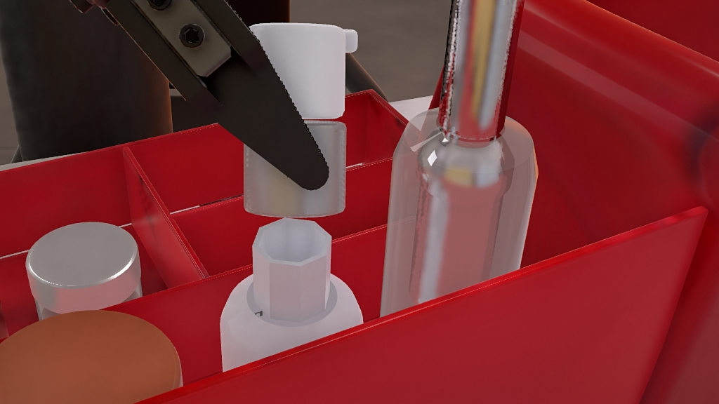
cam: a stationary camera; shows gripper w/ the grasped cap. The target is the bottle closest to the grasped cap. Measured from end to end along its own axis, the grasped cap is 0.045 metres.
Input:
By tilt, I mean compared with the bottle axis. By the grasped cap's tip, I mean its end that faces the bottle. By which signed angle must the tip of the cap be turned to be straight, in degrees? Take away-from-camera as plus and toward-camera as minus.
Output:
+28°

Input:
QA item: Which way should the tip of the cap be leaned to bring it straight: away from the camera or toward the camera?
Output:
The tip should be leaned 28° away from the camera.
